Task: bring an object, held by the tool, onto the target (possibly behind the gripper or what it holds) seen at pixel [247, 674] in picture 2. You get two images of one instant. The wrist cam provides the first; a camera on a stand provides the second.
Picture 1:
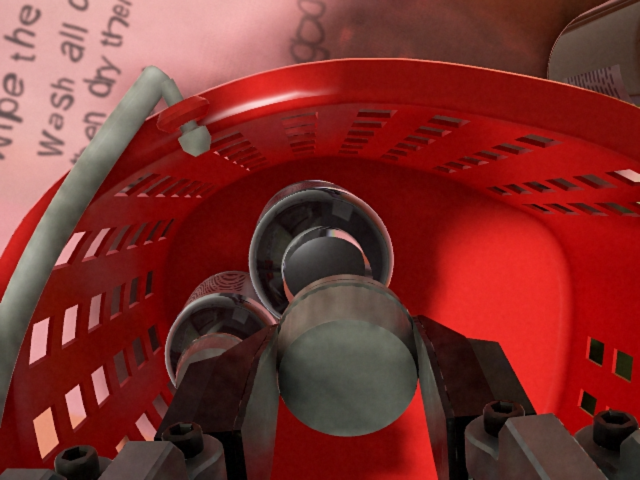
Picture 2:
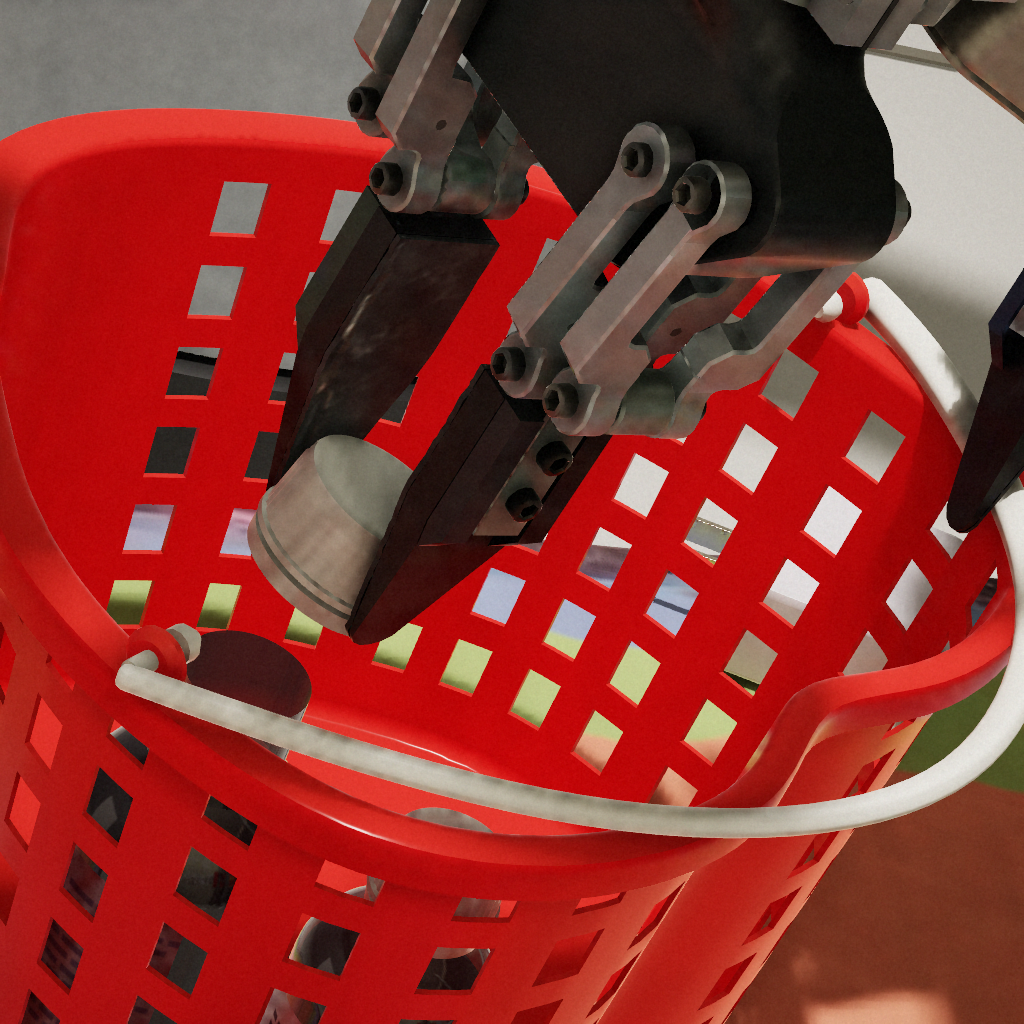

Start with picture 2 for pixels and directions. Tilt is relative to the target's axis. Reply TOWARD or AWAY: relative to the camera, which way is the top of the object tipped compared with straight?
AWAY
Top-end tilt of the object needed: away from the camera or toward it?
The top end needs tilting 7° toward the camera.
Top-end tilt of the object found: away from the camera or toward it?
The top end is tilted 7° away from the camera.
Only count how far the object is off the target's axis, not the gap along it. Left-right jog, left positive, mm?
5 mm
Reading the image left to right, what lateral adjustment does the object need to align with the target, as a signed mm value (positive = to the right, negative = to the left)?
-5 mm
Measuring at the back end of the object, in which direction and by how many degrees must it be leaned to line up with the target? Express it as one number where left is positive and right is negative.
+16°
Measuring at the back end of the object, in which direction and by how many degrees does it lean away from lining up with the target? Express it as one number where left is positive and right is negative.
-16°
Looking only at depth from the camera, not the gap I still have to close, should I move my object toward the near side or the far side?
Toward the near side.
